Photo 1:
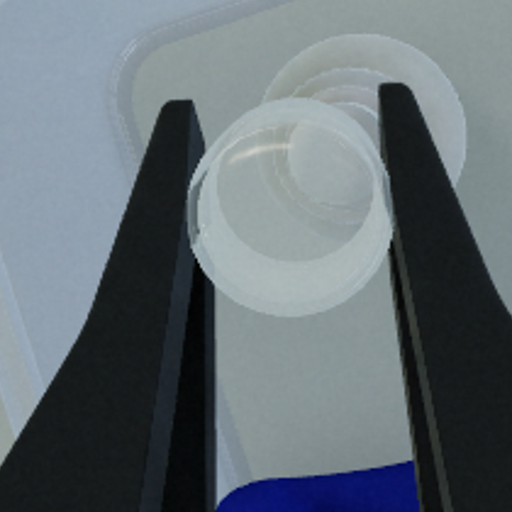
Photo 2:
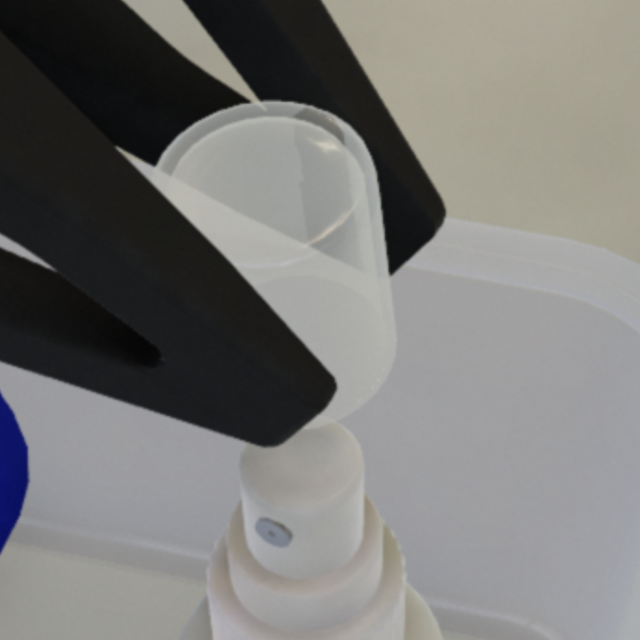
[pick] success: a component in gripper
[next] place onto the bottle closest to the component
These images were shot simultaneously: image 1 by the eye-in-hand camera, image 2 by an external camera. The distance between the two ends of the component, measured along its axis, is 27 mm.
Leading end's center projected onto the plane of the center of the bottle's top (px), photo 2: (298, 420)
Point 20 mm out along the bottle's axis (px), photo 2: (295, 340)
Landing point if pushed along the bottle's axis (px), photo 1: (306, 177)
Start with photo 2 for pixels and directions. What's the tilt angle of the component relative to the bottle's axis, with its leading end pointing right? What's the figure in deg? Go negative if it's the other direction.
+5
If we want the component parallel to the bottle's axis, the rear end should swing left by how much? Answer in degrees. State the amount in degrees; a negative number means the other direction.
-5
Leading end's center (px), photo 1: (295, 184)
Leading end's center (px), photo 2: (295, 349)
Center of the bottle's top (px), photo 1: (338, 154)
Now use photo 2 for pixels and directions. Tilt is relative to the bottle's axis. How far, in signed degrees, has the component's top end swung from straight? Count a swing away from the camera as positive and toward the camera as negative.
-3°
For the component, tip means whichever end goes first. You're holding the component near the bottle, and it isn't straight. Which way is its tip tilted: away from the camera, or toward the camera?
away
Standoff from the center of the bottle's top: 12.4 mm
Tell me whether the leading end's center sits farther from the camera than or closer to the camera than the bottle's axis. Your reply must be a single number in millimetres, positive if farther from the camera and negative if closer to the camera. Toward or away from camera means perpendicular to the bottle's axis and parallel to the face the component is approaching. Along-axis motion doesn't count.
+5.3
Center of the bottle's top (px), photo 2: (301, 458)
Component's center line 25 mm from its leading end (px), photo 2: (263, 190)
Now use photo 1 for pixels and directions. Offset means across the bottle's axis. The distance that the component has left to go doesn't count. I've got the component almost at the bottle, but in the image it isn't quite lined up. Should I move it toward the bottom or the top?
top
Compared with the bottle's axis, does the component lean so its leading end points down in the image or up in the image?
Up
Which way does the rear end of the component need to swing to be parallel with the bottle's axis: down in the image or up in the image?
Up
